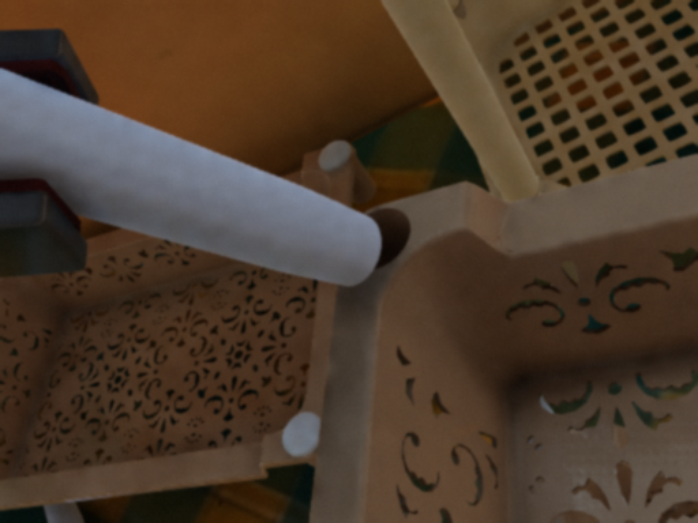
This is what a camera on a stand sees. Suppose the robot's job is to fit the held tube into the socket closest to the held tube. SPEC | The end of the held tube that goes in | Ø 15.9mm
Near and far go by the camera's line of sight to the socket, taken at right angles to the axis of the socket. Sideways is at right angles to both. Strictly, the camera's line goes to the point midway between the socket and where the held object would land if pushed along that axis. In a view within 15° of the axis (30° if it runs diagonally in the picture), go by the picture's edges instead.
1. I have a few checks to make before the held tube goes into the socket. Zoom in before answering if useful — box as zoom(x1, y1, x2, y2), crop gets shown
zoom(100, 0, 520, 420)
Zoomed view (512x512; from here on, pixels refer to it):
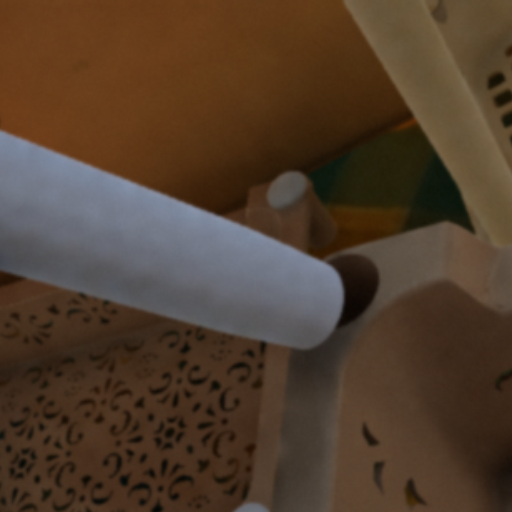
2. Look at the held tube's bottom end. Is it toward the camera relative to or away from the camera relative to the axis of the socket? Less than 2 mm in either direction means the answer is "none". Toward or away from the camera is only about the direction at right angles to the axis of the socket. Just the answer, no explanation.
Toward
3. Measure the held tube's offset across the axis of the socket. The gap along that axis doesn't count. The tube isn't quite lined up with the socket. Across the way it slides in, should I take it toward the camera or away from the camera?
away
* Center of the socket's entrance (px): (338, 291)
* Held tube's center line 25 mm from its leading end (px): (195, 267)
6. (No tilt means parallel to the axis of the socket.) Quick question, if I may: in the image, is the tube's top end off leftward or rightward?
It is off 22° leftward.
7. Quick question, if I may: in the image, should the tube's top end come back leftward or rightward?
It should come back 22° rightward.
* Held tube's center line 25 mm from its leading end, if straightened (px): (234, 218)
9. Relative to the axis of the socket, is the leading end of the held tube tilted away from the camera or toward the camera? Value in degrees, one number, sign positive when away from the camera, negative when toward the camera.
1
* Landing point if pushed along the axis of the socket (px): (333, 329)
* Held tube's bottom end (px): (313, 306)
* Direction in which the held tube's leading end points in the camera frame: [0.72, 0.23, 0.65]
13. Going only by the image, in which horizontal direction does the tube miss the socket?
Leftward
